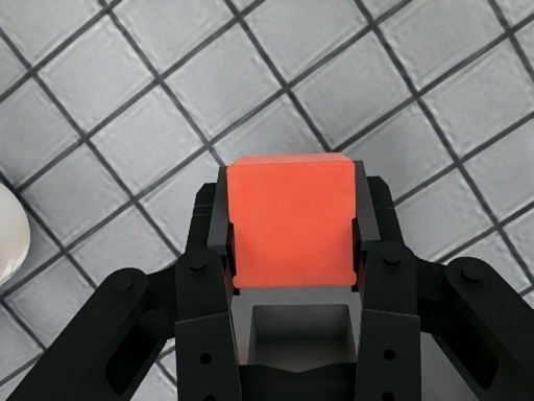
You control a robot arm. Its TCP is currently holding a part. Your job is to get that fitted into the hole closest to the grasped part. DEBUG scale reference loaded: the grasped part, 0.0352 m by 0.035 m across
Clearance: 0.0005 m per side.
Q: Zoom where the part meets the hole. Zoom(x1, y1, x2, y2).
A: zoom(170, 71, 500, 401)
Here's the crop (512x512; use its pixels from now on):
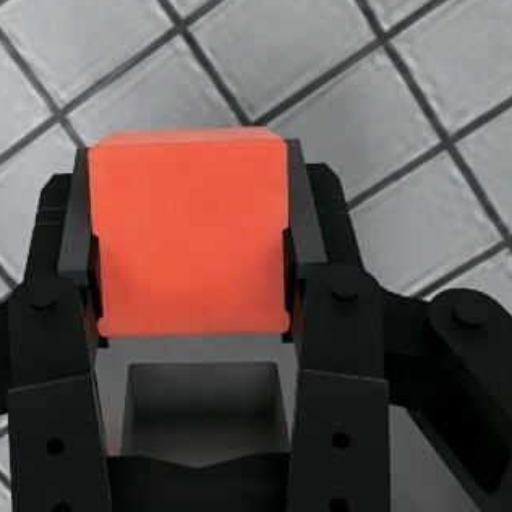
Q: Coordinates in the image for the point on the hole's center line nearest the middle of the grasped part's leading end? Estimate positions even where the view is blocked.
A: (201, 308)
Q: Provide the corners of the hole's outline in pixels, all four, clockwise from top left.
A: (128, 363), (277, 361), (295, 480), (117, 481)
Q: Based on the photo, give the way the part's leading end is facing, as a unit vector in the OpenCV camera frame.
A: [0.04, 0.99, 0.16]
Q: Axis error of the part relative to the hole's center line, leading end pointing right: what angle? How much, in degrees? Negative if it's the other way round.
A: 1
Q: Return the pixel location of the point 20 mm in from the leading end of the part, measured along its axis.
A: (189, 212)
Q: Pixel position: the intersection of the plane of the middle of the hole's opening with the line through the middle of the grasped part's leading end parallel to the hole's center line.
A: (196, 416)
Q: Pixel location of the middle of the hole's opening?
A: (204, 416)
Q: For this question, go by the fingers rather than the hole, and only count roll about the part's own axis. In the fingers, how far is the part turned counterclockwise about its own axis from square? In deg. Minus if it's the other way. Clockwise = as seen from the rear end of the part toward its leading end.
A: 0
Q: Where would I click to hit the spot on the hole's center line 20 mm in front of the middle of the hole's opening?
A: (202, 346)
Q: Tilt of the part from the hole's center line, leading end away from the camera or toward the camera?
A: toward
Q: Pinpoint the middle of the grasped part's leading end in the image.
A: (193, 308)
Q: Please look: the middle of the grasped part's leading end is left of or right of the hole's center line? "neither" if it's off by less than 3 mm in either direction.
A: neither
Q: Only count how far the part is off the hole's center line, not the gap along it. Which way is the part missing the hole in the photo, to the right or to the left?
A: It's missing it to the left.
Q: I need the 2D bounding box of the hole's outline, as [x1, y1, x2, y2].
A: [117, 361, 295, 481]
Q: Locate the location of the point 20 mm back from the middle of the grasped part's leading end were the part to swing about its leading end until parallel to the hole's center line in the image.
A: (190, 224)
